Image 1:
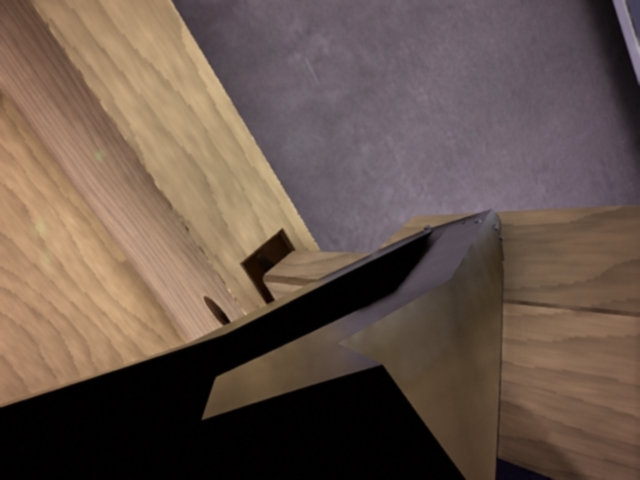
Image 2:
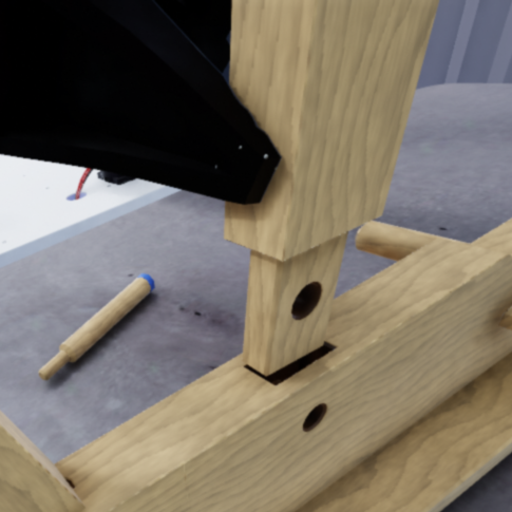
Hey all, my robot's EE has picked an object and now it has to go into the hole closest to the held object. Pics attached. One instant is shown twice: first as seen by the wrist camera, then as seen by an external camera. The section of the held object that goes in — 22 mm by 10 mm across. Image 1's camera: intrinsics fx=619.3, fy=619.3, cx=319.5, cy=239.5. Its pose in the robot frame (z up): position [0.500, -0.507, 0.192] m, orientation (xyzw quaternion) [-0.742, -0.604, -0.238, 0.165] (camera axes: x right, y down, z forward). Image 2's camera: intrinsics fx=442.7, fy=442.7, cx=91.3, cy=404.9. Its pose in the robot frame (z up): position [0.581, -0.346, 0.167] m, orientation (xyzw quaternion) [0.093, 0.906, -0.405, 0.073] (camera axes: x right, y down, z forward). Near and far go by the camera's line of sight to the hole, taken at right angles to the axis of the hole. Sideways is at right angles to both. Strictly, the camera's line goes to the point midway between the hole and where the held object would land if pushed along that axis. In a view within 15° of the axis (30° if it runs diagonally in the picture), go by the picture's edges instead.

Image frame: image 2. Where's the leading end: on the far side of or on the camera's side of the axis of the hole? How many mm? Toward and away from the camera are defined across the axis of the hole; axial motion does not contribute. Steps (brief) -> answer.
Image 2: leading end at [282, 354], hole at [290, 356]
Image 1: leading end at [303, 304], hole at [290, 291]
Let g be the gap along the axis, d the offset away from image 2's camera, and s the offset to the right in image 2
s ≈ -2.2 mm
In image 2 it looks 0.4 mm out along the axis: 0.79 g + 0.61 d + 0.01 s = 0.4
In image 1 it looks 3.1 mm out along the axis: 0.53 g - 0.85 d + 0.02 s = 3.1
Solving: g = 2.3 mm, d = -2.3 mm
=> 2.3 mm to the camera's side
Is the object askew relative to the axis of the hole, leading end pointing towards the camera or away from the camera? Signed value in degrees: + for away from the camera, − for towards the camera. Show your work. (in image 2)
If it were straight, the object would be seen about 52° from end-on
It's seen about 54° from end-on
Its back end leans 54 - 52 = 2° away from the camera, so its leading end points towards the camera
=> -2
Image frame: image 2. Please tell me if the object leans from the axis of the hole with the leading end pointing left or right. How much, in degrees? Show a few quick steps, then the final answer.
Leading end at [282, 354]
50 mm back along its center line: [311, 161]
If it were straight, that would be at [300, 163]
The difference has a component of 10.8 px right
At about 5.32 px/mm, that's 10.8 / 5.32 = 2.0 mm
Its back end leans asin(2.0 / 50) = 2° that way, so its leading end points left
=> 2° left
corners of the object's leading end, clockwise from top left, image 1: [258, 277], [293, 248], [344, 330], [312, 360]
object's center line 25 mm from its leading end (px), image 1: [377, 317]
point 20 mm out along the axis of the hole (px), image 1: [346, 303]
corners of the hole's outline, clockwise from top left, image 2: [245, 366], [302, 331], [335, 346], [275, 384]
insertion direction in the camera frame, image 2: [0.21, 0.72, 0.66]
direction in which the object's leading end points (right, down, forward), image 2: [0.16, 0.73, 0.66]
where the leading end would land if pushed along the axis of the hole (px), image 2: [281, 361]
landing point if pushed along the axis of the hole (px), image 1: [297, 303]
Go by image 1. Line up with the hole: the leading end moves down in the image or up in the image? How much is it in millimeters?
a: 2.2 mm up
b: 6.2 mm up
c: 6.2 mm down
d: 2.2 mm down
a
